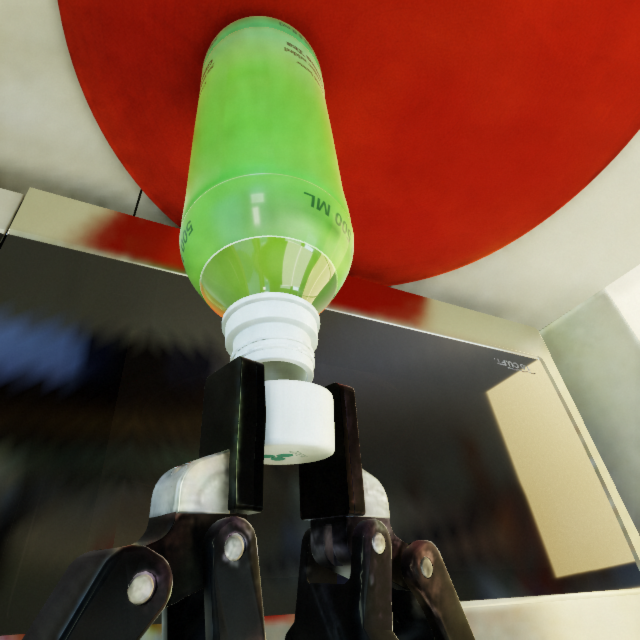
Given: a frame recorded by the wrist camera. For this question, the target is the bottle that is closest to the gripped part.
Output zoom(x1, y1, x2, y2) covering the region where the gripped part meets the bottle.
zoom(200, 300, 380, 480)
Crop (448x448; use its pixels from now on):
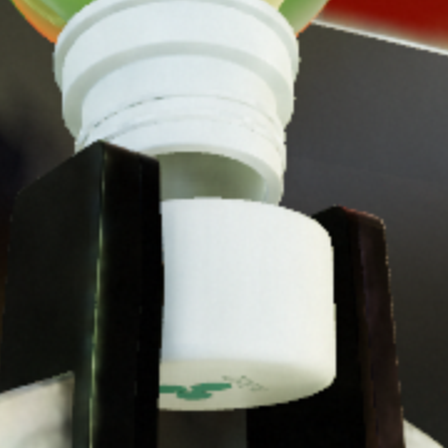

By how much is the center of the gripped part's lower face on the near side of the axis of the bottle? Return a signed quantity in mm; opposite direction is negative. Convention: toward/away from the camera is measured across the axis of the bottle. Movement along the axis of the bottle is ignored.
0.2

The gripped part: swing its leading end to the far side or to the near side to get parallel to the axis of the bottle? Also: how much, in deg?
9 degrees to the far side

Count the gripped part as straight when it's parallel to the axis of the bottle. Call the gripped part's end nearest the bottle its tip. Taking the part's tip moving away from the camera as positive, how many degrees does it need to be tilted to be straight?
9°

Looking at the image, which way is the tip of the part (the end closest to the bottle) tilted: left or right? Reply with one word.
right

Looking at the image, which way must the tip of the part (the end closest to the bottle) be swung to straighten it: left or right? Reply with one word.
left

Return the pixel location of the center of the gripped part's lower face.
(205,239)

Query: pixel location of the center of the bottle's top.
(182,198)

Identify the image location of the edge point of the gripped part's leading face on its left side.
(79,240)

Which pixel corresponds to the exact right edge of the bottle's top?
(284,192)

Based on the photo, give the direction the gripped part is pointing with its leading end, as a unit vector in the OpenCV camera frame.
[-0.03, -0.88, 0.47]

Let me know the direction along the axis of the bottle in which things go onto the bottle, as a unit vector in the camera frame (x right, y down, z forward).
[-0.09, -0.79, 0.61]

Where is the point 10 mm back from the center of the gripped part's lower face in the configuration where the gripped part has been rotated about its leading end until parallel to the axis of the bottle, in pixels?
(209,317)

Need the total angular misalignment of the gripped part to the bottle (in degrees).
10
